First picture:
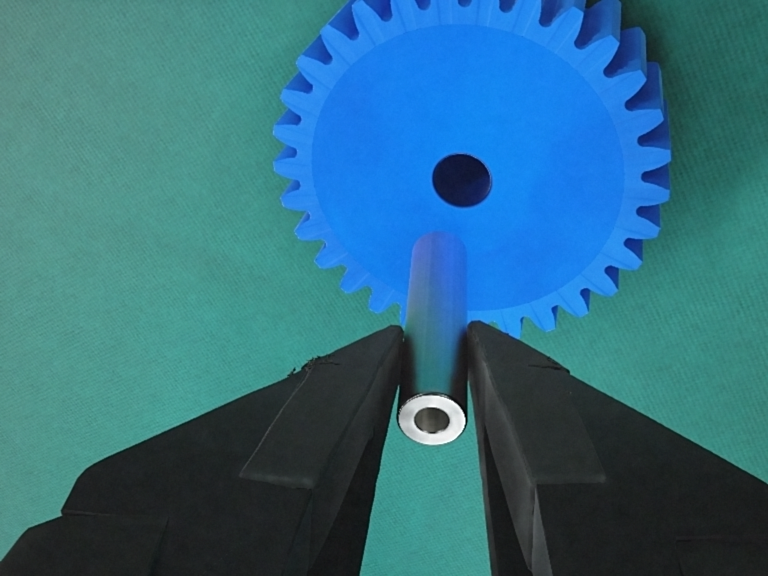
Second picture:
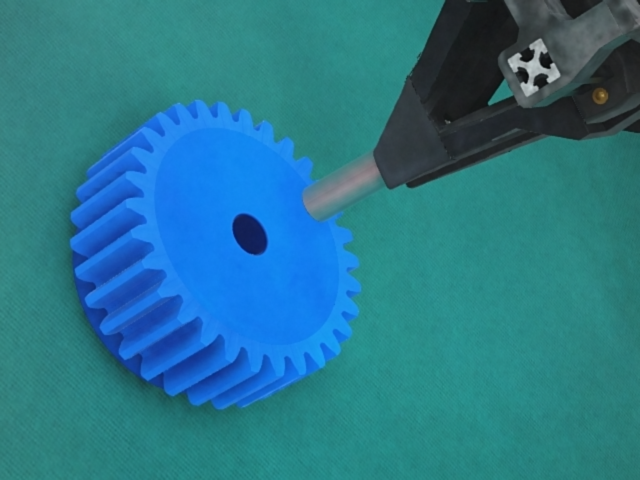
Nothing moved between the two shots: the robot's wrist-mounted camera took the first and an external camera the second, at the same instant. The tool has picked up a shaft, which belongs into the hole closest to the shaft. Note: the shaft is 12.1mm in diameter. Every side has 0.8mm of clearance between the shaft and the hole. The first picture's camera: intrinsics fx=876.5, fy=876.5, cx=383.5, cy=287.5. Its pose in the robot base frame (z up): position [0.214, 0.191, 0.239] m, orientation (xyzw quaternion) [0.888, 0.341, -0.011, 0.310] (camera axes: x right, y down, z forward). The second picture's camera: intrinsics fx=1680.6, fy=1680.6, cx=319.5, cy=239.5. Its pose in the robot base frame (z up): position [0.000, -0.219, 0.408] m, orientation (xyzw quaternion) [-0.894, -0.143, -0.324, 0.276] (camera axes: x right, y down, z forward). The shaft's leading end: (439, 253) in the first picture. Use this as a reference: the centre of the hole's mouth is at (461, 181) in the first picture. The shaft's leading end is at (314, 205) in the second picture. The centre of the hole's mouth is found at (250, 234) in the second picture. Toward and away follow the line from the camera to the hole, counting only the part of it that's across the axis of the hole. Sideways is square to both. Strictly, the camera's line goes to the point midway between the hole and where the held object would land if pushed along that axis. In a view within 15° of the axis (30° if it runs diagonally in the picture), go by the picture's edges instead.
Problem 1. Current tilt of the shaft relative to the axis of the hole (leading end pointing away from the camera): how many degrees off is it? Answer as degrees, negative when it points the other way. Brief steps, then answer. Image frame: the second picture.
Leading end at (314, 205)
20 mm back along its center line: (363, 177)
If it were straight, that would be at (357, 177)
The difference has a component of 5.9 px farther from the camera
At about 1.99 px/mm, that's 5.9 / 1.99 = 3.0 mm
Its back end leans asin(3.0 / 20) = 9° that way, so its leading end points closer to the camera
So: -9
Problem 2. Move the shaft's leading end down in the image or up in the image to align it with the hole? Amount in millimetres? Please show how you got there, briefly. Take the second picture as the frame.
Leading end at (314, 205), hole at (250, 234)
Gap along the axis ≈ 29.5 mm
Pushed straight in, it lands at (254, 243)
Its miss has a component of 9.5 px down in the image
Scale that way ≈ 3.1 px/mm
Offset = 9.5 / 3.1 = 3.1 mm
So: 3.1 mm up
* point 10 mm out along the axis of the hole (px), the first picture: (455, 200)
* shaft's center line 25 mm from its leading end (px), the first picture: (436, 321)
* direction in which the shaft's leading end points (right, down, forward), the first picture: [0.08, -0.56, 0.82]
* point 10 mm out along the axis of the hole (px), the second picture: (270, 221)
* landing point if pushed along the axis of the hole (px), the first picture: (461, 192)
